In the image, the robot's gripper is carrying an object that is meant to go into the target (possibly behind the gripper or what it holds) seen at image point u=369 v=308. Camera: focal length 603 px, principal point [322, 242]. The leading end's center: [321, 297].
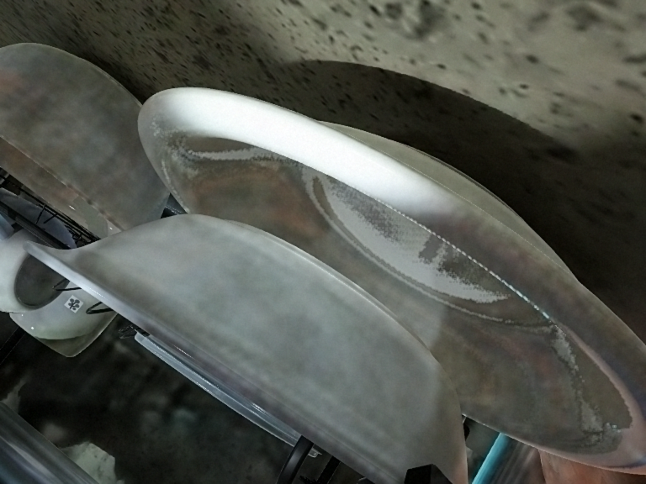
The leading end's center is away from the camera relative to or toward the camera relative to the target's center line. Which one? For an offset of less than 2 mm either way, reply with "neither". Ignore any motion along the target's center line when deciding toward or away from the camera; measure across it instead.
Toward
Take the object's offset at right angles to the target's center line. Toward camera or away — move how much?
12.7 mm away from the camera.
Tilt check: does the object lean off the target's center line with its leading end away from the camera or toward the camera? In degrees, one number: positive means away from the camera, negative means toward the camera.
0
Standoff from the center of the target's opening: 9.6 mm
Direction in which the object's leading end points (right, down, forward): [0.54, -0.80, 0.27]
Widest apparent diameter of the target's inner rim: 553 px
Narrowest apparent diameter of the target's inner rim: 135 px
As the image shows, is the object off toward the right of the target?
No
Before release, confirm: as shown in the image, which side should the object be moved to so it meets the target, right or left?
Right
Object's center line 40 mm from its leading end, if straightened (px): [258, 389]
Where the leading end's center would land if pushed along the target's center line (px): [335, 276]
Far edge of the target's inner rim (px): [341, 338]
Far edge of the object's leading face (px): [312, 316]
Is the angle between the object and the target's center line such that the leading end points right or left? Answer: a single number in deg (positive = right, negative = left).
-1
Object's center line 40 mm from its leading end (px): [259, 390]
